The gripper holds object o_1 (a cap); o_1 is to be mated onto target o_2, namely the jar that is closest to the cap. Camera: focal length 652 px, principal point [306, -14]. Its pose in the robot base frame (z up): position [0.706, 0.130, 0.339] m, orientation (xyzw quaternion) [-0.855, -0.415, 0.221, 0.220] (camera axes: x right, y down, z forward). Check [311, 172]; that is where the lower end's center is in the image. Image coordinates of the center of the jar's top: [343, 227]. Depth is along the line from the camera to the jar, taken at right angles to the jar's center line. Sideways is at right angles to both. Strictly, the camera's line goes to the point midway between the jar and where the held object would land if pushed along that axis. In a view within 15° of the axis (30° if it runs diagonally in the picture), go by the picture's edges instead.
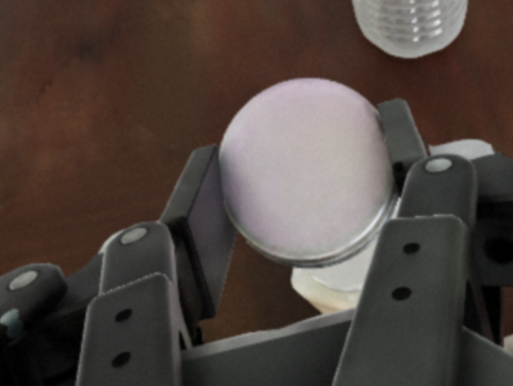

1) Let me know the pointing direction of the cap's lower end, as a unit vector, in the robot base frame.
[-0.11, 0.05, -0.99]

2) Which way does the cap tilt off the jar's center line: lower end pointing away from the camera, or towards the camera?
Away

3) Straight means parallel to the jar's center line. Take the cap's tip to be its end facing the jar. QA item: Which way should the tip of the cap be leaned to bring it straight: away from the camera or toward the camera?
The tip should be leaned 7° toward the camera.

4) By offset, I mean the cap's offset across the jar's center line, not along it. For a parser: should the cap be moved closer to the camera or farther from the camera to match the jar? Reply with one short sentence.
It should be moved farther from the camera.

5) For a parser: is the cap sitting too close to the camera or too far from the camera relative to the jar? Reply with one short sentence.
It is too close to the camera.

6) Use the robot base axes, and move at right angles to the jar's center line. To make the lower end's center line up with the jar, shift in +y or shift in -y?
+y

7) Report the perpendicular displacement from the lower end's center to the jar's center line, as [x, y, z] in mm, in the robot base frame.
[-7.6, 1.3, 0.0]

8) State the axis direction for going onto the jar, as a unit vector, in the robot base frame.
[0.00, 0.00, -1.00]

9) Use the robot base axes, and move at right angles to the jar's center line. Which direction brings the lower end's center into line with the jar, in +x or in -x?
-x
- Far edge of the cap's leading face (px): [269, 99]
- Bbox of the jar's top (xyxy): [290, 173, 398, 286]
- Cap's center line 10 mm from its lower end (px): [304, 163]
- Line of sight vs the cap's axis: 15 deg
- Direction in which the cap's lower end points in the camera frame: [0.17, 0.46, 0.87]
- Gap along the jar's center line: 78.3 mm
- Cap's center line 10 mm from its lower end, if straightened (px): [303, 158]
